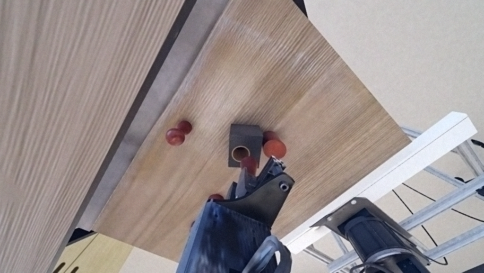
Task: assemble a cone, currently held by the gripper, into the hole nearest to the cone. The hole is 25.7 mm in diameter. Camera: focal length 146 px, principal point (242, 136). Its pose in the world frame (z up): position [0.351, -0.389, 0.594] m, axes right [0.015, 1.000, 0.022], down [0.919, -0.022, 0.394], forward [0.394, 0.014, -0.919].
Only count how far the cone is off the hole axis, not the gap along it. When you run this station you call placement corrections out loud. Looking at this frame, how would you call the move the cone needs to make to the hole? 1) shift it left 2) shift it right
1
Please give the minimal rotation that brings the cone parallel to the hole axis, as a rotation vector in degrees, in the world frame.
[-3, 10, 0]
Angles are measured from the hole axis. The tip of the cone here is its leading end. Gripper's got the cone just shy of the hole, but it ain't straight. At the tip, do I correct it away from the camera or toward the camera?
Toward
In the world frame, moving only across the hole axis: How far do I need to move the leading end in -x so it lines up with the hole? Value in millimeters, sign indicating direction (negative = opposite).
1
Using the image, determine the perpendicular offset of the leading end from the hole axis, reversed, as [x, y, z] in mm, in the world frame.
[-0.7, -11.1, 0.0]
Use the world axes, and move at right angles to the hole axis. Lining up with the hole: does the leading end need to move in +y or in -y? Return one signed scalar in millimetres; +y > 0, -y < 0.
-11
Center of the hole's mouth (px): (240, 154)
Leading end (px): (248, 164)
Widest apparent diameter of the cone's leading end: 18 px
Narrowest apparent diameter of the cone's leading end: 16 px
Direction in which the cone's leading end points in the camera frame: [0.04, -0.23, 0.97]
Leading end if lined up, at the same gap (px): (241, 164)
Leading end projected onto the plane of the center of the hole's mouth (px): (247, 154)
